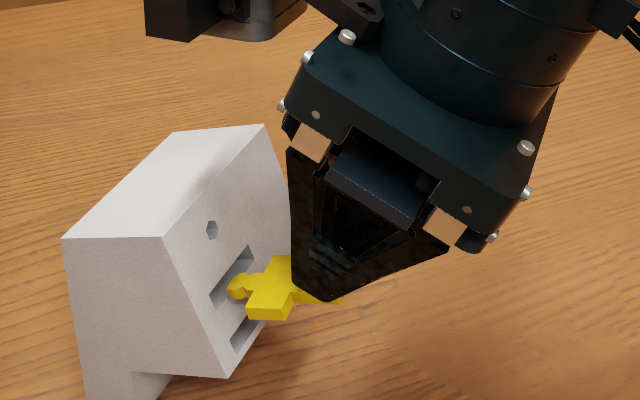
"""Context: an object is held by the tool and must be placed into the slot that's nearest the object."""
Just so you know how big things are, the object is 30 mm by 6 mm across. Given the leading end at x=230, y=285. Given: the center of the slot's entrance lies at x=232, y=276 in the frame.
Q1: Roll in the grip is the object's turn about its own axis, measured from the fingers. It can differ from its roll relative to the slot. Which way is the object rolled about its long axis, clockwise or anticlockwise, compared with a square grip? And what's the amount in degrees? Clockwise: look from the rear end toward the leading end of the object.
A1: Anticlockwise, 7°
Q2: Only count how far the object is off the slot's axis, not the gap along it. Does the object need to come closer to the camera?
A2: No.
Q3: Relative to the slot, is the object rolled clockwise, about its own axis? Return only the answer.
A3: No
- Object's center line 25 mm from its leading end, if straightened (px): x=286, y=286
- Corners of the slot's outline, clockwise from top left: x=248, y=243, x=254, y=260, x=216, y=311, x=208, y=294
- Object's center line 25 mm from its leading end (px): x=290, y=286
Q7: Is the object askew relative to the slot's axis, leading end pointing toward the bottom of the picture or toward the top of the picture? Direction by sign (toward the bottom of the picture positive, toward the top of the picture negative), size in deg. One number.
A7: 0
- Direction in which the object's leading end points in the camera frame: [-0.92, 0.02, 0.40]
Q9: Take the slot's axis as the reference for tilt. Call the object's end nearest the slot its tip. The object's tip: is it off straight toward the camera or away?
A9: Toward, by 6°.
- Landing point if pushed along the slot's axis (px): x=223, y=285
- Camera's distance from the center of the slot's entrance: 33.7 cm
